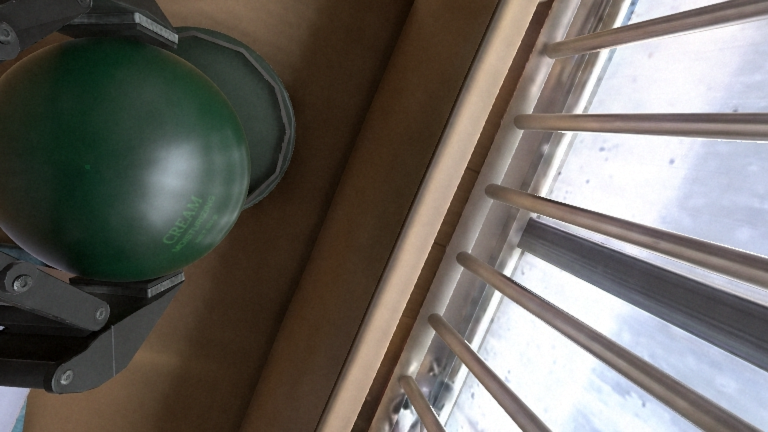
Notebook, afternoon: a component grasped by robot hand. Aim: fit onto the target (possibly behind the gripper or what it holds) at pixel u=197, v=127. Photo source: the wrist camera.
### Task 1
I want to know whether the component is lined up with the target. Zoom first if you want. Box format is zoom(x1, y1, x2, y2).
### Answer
zoom(0, 0, 420, 420)
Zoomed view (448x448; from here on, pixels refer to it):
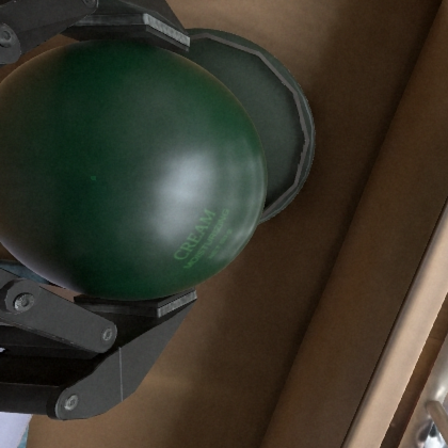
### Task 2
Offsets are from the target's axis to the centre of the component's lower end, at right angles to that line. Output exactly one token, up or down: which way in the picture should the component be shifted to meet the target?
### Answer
up
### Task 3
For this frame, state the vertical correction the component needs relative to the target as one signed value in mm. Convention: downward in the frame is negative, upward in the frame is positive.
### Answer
+10.5 mm
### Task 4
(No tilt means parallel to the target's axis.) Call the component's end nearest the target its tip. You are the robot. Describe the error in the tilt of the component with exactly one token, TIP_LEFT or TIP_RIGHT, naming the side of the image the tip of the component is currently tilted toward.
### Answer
TIP_RIGHT
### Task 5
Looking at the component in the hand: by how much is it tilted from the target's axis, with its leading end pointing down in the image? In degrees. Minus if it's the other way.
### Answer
5
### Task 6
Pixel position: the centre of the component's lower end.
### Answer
(136, 174)
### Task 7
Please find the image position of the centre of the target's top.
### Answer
(210, 136)
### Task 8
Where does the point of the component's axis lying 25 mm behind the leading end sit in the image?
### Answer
(101, 176)
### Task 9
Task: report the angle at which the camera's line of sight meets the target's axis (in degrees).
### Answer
7°
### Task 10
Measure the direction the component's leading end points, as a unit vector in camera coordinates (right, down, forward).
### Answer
[-0.23, -0.14, 0.96]
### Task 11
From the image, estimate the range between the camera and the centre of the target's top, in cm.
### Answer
18.4 cm
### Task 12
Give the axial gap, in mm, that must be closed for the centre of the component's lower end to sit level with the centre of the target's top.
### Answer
Unclear from nearly end-on: roughly 23 to 42 mm. A look from the side would settle it.
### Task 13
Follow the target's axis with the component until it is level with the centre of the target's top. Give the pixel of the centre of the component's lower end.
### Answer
(157, 166)
